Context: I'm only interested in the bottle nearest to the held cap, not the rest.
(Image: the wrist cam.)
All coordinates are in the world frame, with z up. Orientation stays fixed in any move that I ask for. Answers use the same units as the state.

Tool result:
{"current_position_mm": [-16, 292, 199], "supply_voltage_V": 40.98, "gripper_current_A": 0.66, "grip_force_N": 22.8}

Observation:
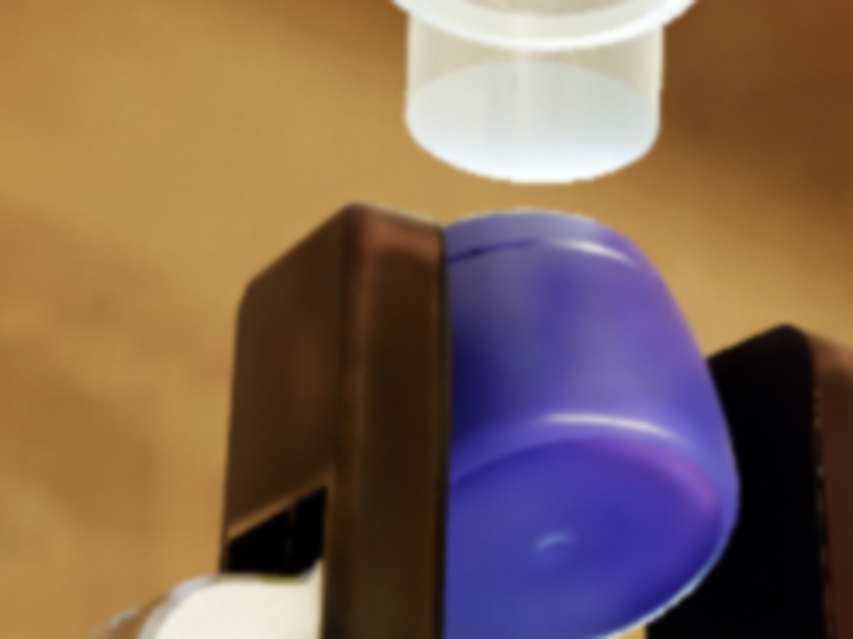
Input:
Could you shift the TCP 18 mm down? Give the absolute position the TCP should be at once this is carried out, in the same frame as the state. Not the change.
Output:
[-16, 292, 181]

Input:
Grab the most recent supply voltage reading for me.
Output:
40.98 V
